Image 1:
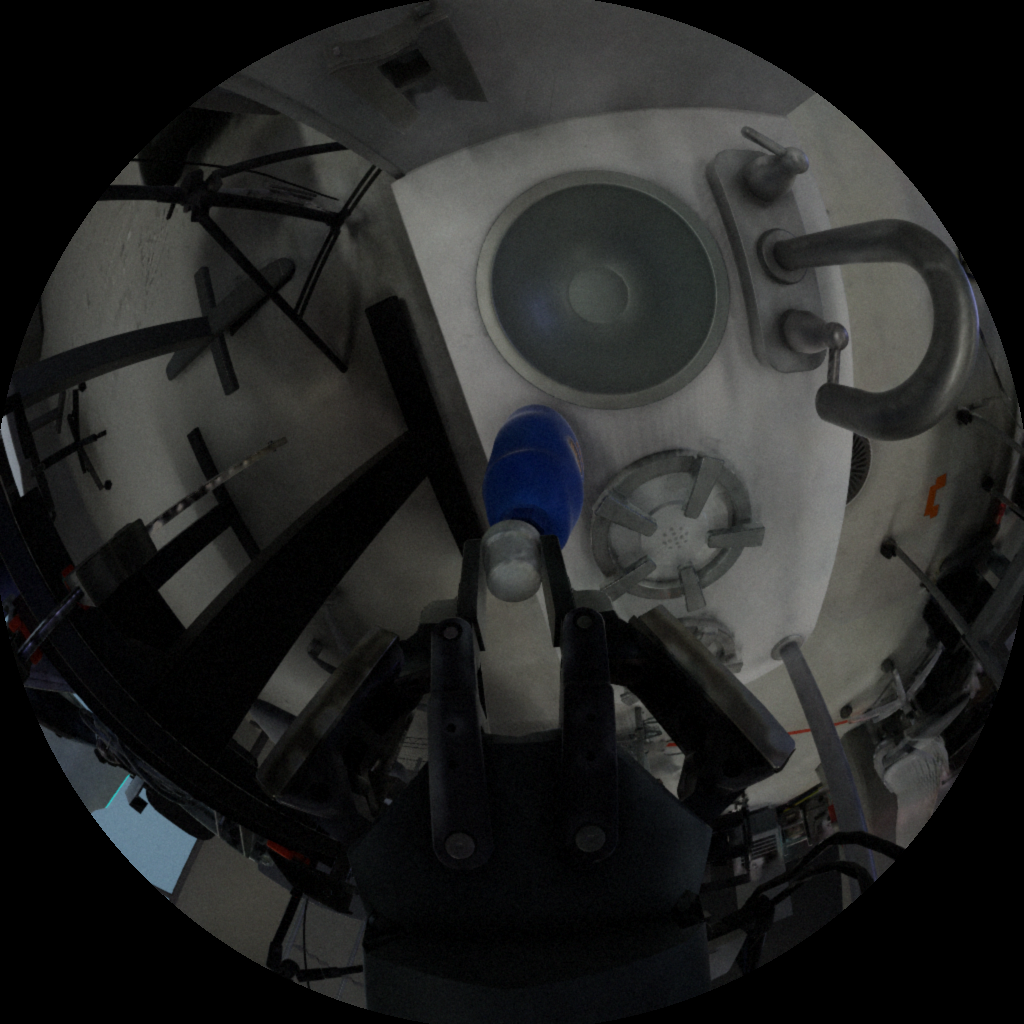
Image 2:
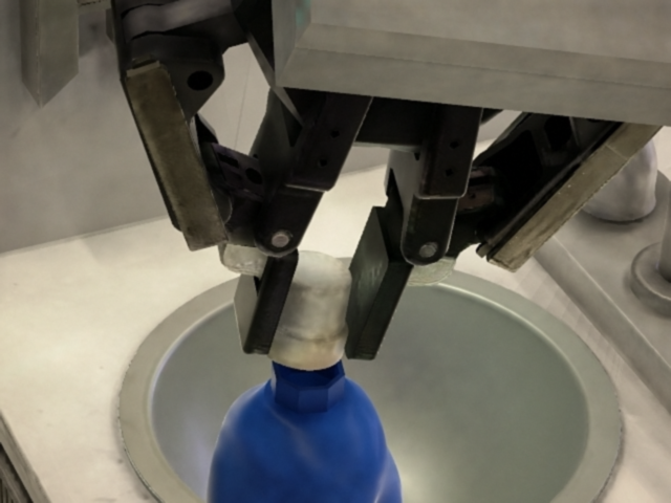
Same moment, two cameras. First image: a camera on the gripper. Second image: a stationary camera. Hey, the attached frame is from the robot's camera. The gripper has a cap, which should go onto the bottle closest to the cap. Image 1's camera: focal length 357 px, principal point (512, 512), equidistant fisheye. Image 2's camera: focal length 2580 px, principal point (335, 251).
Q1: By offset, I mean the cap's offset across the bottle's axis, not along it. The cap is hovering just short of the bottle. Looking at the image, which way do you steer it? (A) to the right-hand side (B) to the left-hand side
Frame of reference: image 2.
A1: A

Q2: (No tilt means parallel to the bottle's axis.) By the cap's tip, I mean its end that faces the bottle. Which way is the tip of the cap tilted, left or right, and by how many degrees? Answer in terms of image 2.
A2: Left, 11 degrees

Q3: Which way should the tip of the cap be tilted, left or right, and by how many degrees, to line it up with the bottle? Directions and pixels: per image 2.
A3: Right, 11 degrees

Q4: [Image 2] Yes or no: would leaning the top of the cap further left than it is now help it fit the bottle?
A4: yes

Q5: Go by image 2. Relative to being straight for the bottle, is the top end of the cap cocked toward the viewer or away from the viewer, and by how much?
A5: Away from the viewer, 3°

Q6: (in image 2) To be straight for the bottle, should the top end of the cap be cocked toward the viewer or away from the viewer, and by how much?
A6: Toward the viewer, 3°

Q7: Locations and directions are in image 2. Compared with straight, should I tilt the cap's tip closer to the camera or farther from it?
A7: Farther from the camera.
